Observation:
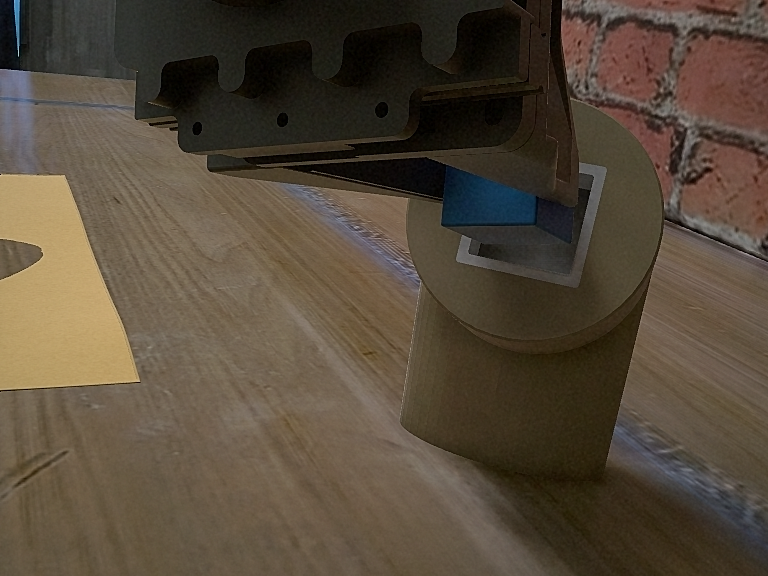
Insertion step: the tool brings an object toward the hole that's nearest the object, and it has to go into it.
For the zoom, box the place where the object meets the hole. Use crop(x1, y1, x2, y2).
crop(410, 80, 680, 350)
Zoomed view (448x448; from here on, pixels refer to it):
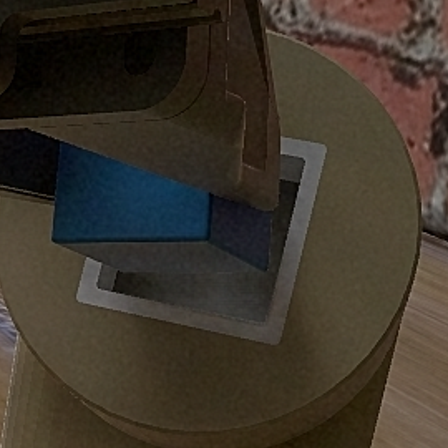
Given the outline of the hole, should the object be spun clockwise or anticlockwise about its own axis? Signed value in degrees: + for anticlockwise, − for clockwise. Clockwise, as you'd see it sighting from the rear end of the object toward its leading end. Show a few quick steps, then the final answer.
Across its leading end, its midline runs from [193, 273] to [205, 119]
Matched to the hole, that would run from [182, 272] to [216, 119]
So it's rolled about 9° anticlockwise
Final answer: -9
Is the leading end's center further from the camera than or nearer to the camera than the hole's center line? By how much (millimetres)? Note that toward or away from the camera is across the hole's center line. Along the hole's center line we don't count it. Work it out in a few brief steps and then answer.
Leading end at [199, 195], hole at [199, 224]
Gap along the axis ≈ 4.6 mm
Pushed straight in, it lands at [201, 203]
Its miss has a component of 19.3 px further from the camera
Scale that way ≈ 5.93 px/mm
Offset = 19.3 / 5.93 = 3.3 mm
Final answer: Further, 3.3 mm
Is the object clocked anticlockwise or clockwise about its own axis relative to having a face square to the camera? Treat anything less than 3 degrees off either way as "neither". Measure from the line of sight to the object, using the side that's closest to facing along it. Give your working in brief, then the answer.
Across its leading end, its midline runs from [193, 273] to [205, 119]
Square to the camera, that would run from [158, 263] to [241, 127]
So it's rolled about 30° anticlockwise
Final answer: Anticlockwise
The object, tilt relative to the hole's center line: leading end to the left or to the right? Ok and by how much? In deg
Right, 18 degrees
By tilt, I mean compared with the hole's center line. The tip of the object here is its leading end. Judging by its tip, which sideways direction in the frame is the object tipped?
Right
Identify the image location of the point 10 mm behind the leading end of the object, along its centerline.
[174, 181]
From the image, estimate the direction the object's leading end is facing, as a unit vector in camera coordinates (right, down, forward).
[0.53, 0.14, 0.84]
